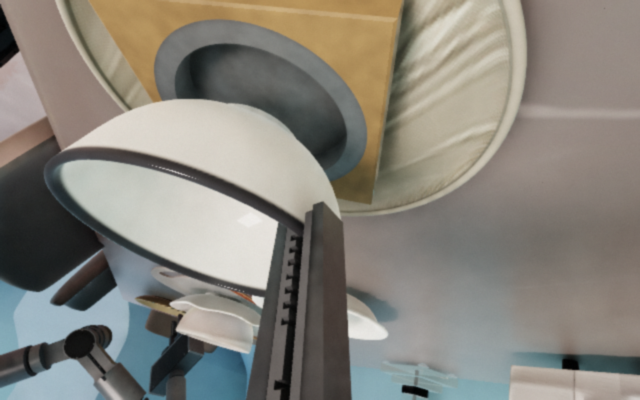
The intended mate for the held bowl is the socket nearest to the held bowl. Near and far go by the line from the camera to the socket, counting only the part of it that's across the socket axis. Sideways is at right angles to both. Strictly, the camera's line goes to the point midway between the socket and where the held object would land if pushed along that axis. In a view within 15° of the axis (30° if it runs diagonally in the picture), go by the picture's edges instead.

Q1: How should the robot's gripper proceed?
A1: Shift the held bowl 13 mm toward the viewer. Then guide it straight in.
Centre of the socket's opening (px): [261, 123]
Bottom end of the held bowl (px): [253, 140]
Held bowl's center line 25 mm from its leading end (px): [234, 181]
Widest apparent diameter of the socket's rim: 186 px
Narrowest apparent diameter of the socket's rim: 112 px
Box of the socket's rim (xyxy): [174, 43, 346, 176]
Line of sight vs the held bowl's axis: 55 degrees
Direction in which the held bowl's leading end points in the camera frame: [0.25, -0.83, 0.50]
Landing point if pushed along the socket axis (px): [254, 138]
